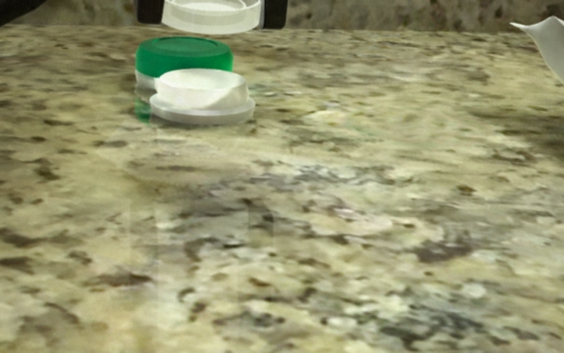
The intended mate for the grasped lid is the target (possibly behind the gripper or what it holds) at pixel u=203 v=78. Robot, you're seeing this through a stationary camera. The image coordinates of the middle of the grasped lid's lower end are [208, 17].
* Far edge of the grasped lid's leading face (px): [208, 1]
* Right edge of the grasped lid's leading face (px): [260, 20]
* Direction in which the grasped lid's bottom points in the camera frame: [-0.09, 0.90, 0.44]
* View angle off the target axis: 75°
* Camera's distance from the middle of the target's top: 33.0 cm
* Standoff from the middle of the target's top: 19 mm
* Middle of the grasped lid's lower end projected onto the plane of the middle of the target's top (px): [205, 79]
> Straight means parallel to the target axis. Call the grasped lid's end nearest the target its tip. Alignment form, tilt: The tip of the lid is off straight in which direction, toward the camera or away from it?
The tip is off straight by 6° away from the camera.
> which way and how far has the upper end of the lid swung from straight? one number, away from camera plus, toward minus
-6°
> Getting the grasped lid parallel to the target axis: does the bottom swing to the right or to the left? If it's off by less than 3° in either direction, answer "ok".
ok
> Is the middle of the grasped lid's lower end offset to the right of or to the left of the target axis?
Right
